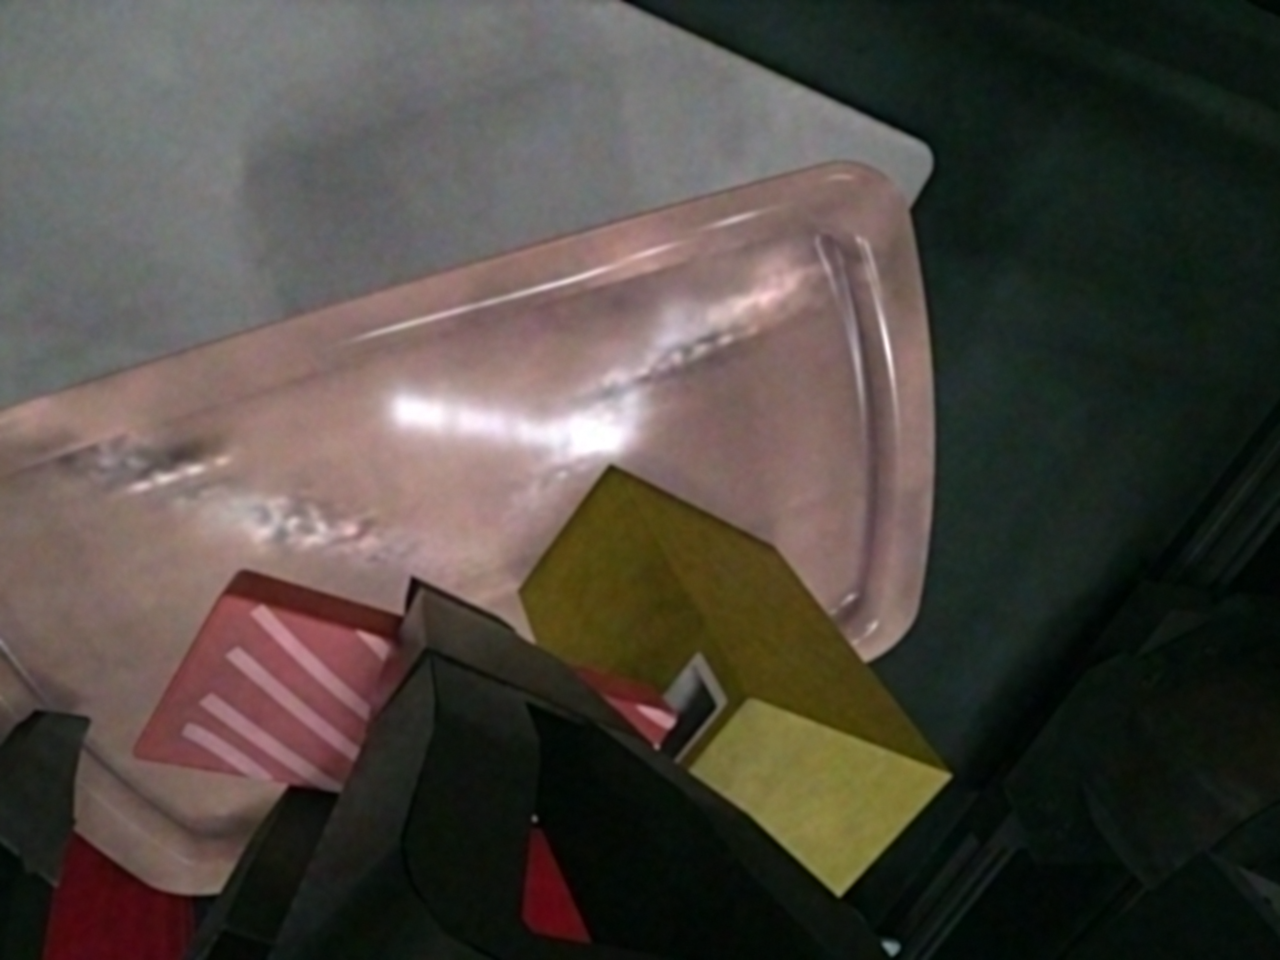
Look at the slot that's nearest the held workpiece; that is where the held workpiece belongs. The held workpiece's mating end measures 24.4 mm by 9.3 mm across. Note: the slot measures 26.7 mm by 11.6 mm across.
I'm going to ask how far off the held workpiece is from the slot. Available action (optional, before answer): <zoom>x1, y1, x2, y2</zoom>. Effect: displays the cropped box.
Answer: <zoom>130, 240, 850, 960</zoom>
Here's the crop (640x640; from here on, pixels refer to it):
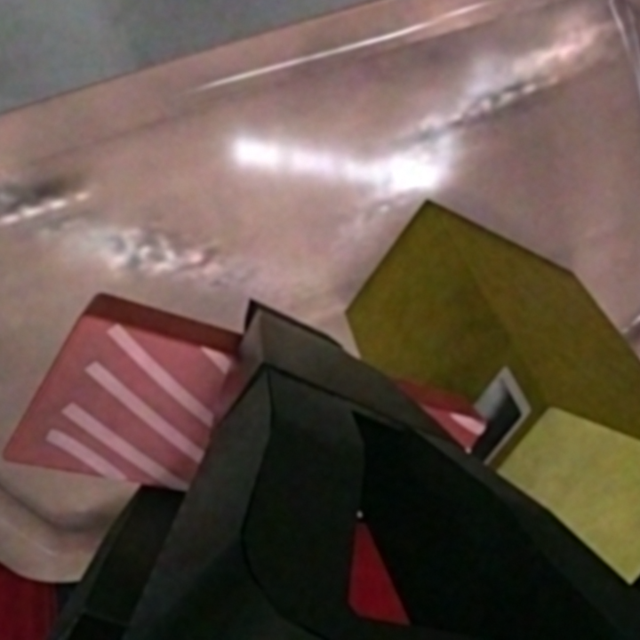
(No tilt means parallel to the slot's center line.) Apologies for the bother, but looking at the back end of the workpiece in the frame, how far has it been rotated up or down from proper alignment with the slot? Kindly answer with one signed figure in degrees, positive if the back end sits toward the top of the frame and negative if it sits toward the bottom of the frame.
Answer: -3°
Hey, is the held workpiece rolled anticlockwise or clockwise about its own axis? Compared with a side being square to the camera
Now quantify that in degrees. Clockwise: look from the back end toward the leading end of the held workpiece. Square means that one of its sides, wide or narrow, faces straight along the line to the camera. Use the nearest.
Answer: clockwise, 29°
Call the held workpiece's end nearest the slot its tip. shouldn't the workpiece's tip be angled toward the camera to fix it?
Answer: yes
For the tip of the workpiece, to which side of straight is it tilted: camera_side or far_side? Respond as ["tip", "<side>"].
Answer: ["tip", "far_side"]
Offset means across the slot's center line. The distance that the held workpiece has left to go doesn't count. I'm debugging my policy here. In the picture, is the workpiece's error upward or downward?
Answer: Downward
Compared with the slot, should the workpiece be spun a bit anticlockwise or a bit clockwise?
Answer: clockwise
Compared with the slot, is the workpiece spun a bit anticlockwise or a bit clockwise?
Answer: anticlockwise
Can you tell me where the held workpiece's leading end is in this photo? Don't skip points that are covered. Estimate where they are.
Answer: (445, 460)
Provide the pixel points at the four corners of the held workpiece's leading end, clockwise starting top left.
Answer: (466, 395), (489, 421), (423, 525), (403, 496)
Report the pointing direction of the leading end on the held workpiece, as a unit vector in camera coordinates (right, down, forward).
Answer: [0.69, 0.33, 0.64]
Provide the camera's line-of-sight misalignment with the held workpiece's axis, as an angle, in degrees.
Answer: 45°
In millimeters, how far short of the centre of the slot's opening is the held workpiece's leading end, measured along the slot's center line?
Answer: 6 mm
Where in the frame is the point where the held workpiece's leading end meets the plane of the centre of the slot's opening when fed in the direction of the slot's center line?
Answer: (467, 466)
